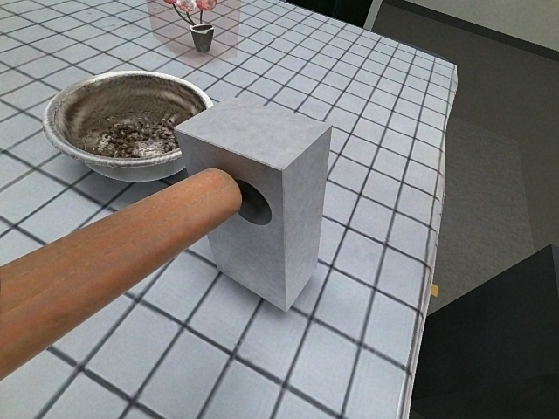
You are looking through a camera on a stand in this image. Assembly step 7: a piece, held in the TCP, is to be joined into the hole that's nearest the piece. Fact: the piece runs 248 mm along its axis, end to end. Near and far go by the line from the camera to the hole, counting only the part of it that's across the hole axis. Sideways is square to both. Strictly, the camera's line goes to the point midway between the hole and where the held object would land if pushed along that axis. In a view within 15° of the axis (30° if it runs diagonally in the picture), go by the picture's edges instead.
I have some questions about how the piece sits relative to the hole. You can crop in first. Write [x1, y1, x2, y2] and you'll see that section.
[0, 79, 340, 419]
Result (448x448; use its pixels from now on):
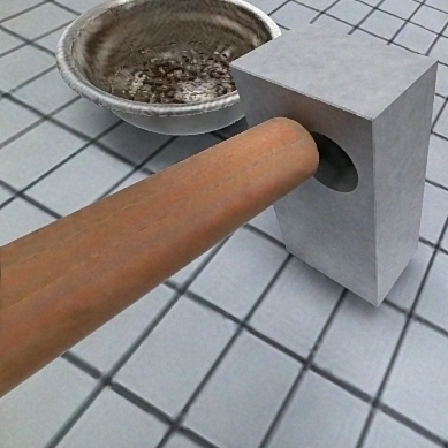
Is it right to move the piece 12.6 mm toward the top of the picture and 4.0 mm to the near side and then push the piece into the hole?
Not yet. That move goes the wrong way. Tilt the piece's back end 6° toward the bottom of the picture and 11° to the far side, pivoting on its leading end. Move the piece 12.6 mm toward the bottom of the picture and 4.0 mm to the near side. Then slide it straight in.
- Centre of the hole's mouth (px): (325, 162)
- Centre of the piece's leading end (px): (294, 146)
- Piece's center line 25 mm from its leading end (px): (244, 175)
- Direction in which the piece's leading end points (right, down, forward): [0.52, -0.44, 0.74]
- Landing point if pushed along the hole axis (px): (299, 141)
